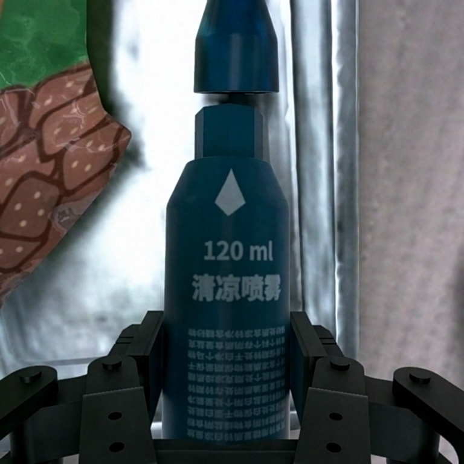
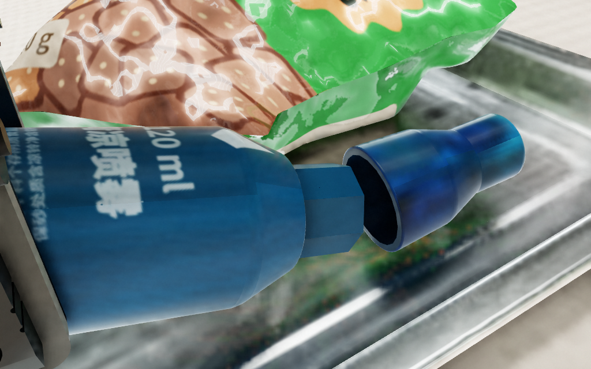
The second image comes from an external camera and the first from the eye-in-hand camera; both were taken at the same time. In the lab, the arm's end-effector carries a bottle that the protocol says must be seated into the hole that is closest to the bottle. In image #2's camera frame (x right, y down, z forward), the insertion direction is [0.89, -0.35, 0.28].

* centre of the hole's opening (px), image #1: (236, 92)
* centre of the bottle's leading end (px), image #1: (228, 115)
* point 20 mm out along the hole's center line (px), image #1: (236, 152)
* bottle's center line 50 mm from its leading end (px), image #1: (227, 259)
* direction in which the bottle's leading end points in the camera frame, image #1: [0.01, -1.00, 0.07]
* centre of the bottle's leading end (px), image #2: (340, 206)
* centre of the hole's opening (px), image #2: (370, 200)
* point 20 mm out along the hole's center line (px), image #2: (301, 229)
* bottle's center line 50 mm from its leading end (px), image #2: (144, 223)
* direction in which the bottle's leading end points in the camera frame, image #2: [0.89, -0.05, 0.45]
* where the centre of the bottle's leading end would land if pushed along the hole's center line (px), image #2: (364, 196)
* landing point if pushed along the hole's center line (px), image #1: (228, 92)
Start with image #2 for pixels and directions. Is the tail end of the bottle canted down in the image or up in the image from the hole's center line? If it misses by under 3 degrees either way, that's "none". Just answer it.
up
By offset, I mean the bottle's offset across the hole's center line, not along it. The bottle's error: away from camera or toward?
Away from the camera.
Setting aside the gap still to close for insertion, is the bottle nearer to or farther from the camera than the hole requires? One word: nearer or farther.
farther
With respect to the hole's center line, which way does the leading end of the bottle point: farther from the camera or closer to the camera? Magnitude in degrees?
farther, 13 degrees
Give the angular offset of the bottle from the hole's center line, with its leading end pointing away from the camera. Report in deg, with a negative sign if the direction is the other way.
13
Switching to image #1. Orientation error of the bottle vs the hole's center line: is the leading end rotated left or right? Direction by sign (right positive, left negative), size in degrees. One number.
1
